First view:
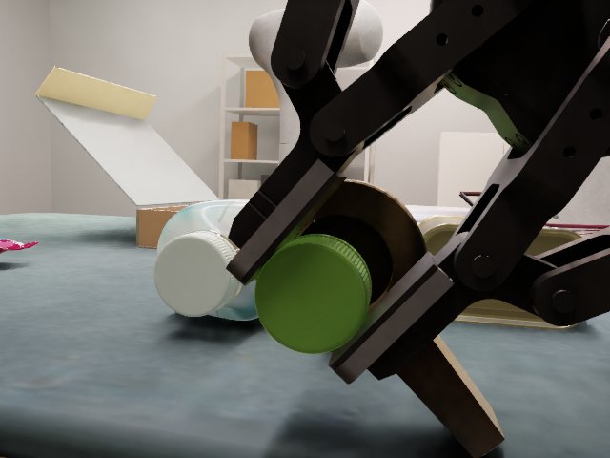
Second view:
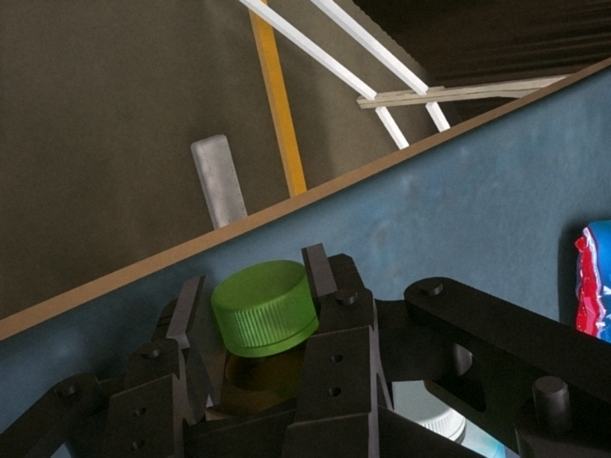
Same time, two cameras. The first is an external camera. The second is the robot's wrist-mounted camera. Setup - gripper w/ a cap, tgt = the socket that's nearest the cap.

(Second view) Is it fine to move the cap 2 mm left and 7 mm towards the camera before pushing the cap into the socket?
Yes. It's already straight, so go ahead.
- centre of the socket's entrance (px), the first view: [338, 267]
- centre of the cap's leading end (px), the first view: [318, 286]
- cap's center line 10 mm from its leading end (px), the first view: [312, 294]
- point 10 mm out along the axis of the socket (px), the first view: [334, 273]
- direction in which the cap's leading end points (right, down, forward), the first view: [0.17, -0.10, 0.98]
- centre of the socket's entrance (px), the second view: [276, 356]
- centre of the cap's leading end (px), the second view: [273, 327]
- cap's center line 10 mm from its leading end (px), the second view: [263, 298]
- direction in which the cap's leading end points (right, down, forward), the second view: [0.26, 0.90, 0.34]
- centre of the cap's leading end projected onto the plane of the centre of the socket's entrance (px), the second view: [278, 342]
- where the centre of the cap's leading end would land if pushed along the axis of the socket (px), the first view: [321, 282]
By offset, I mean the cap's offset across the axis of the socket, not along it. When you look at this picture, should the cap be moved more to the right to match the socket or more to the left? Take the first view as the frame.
right
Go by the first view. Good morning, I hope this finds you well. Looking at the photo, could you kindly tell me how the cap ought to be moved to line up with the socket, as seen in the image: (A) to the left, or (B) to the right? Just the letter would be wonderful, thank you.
B
